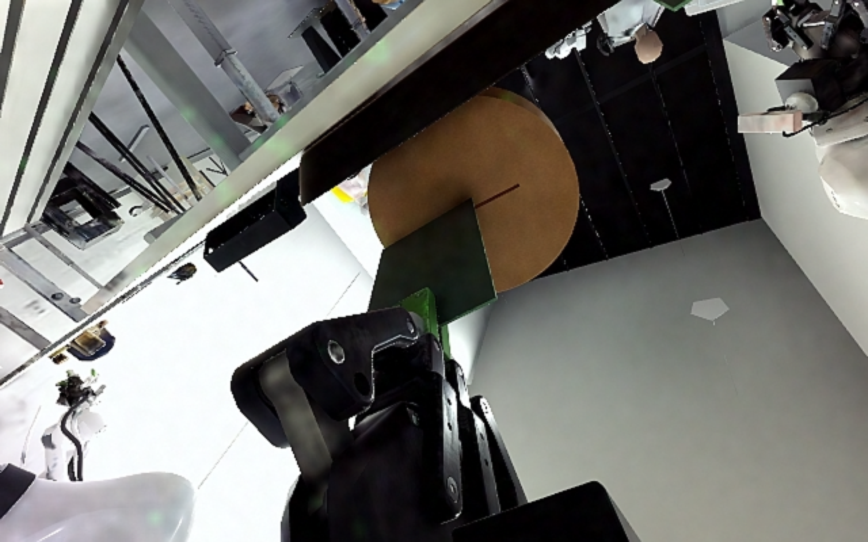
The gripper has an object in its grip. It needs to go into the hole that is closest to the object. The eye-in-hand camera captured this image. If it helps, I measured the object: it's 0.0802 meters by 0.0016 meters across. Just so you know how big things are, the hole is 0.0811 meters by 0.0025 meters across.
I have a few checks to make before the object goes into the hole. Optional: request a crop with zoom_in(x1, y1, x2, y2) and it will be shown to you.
zoom_in(330, 150, 620, 440)
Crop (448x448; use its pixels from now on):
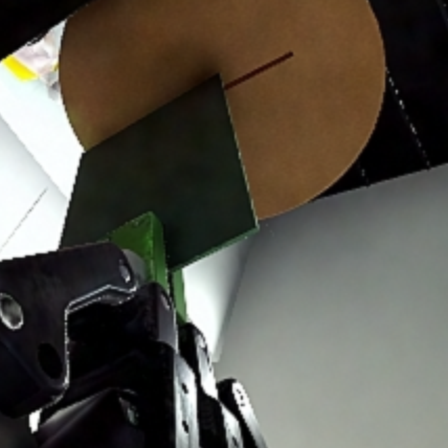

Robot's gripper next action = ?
Swing the object's rear end 9° left and 3° farther from the camera, pivoting on its leading end. Move the object 27 mm right and 19 mm closer to the camera. Then guide it straight in.
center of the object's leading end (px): [148, 115]
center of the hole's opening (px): [213, 93]
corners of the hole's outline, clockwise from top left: [142, 127], [291, 50], [294, 55], [145, 131]
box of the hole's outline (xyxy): [142, 50, 294, 131]
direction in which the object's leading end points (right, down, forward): [0.00, -0.54, 0.84]
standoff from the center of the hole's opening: 6 mm
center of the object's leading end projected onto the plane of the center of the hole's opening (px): [150, 110]
